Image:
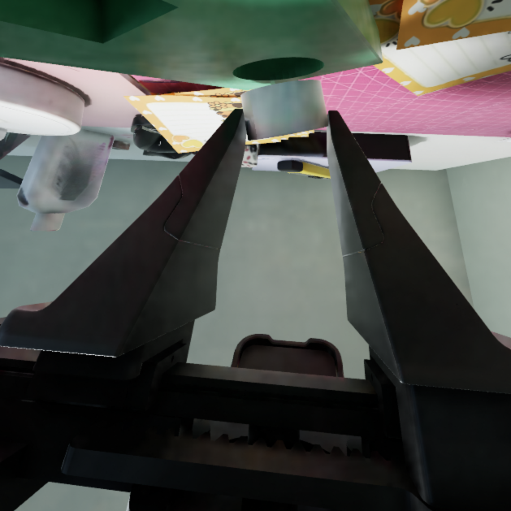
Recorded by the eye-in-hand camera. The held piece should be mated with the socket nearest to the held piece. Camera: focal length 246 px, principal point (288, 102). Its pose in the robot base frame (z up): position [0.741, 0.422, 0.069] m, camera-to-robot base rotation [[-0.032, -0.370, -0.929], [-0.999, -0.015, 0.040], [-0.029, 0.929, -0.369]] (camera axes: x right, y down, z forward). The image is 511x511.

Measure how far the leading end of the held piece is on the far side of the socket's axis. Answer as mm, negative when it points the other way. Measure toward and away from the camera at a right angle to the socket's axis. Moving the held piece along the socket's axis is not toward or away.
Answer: 10.9

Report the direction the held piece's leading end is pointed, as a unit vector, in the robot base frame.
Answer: [0.29, 0.20, -0.94]

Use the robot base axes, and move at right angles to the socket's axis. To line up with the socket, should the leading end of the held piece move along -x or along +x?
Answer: +x

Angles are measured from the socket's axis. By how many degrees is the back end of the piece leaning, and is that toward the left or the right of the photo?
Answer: 4°, toward the right.

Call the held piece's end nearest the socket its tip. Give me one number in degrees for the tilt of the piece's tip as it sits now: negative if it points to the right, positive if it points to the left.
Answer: +4°

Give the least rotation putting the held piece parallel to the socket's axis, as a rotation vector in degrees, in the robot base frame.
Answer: [-4, 1, -1]

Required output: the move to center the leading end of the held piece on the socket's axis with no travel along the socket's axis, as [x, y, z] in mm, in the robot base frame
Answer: [10.5, -0.5, 3.0]
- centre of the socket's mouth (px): (278, 70)
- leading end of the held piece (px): (281, 89)
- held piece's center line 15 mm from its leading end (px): (287, 124)
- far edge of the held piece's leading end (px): (281, 94)
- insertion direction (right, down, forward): [-0.10, -0.99, 0.10]
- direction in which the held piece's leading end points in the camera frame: [-0.18, -0.98, 0.08]
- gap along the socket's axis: 5.7 mm
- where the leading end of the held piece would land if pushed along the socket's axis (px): (279, 76)
